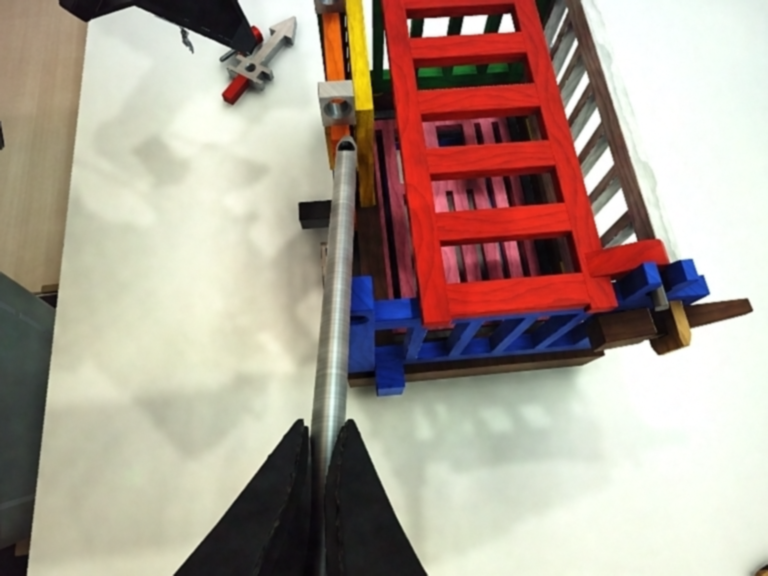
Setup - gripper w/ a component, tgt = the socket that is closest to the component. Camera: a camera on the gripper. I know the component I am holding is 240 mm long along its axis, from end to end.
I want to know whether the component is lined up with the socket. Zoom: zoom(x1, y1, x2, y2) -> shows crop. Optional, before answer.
zoom(280, 60, 440, 220)
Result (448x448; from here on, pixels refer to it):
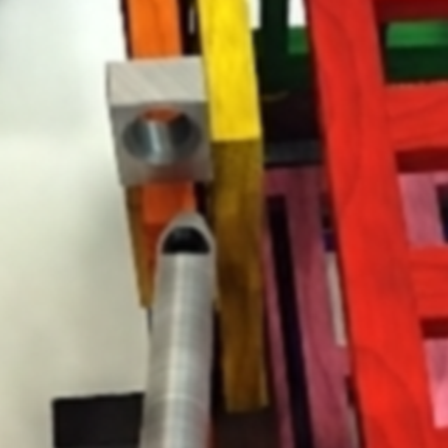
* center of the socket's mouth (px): (161, 136)
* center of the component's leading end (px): (188, 223)
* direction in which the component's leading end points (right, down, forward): [-0.01, -0.76, 0.65]
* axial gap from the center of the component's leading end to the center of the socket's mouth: 15 mm
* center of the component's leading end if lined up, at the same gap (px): (168, 224)
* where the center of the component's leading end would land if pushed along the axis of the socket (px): (181, 135)
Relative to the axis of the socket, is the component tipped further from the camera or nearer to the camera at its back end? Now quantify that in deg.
nearer, 20.2 degrees
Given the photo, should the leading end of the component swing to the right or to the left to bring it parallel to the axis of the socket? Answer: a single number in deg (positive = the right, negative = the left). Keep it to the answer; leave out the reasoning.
-5.0
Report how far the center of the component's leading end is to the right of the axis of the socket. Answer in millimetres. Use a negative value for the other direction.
3
